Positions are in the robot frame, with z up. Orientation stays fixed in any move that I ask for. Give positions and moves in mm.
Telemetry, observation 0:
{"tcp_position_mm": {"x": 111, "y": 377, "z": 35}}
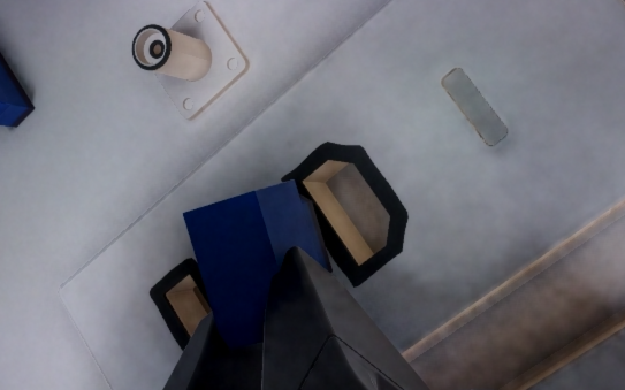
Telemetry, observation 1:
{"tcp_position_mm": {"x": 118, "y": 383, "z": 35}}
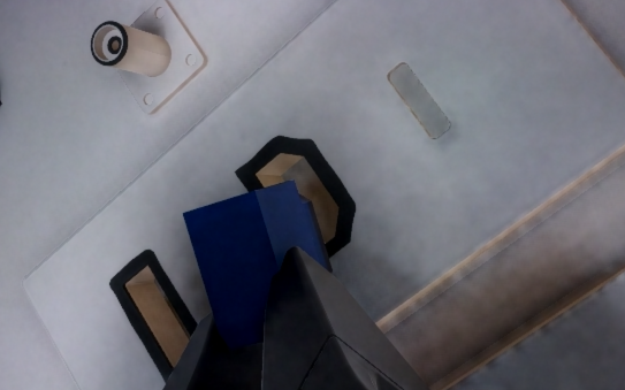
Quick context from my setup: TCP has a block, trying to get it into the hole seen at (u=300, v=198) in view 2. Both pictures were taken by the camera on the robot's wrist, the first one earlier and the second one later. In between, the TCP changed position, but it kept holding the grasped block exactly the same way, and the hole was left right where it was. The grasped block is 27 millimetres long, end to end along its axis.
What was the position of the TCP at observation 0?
{"x": 111, "y": 377, "z": 35}
